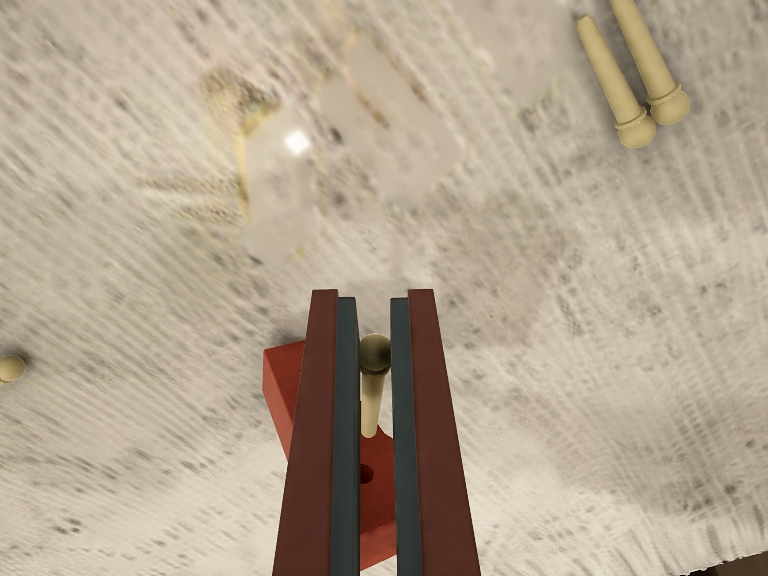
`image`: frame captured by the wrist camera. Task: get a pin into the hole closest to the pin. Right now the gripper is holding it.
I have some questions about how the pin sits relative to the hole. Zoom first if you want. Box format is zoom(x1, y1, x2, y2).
zoom(270, 280, 490, 500)
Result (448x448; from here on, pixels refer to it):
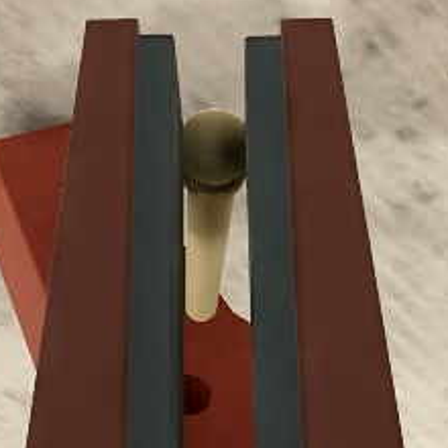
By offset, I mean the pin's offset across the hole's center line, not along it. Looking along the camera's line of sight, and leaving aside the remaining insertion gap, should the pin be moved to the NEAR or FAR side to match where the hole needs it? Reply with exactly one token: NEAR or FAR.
NEAR
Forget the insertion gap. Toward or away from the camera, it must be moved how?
Toward the camera
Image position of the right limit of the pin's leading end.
(215, 315)
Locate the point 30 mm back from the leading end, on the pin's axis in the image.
(216, 123)
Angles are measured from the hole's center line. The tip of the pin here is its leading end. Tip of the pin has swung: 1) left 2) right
2
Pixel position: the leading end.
(200, 312)
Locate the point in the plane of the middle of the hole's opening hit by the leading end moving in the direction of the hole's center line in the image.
(191, 352)
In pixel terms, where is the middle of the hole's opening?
(188, 394)
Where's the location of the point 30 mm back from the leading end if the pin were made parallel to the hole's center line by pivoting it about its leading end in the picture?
(242, 111)
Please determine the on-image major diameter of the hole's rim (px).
47 px
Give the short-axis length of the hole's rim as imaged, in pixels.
40 px
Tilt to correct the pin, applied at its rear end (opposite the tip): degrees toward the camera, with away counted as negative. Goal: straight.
-4°
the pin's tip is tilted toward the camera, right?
no
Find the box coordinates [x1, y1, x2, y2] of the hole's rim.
[165, 374, 211, 414]
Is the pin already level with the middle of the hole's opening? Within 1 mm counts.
no
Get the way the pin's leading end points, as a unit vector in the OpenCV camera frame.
[-0.07, 0.76, 0.65]
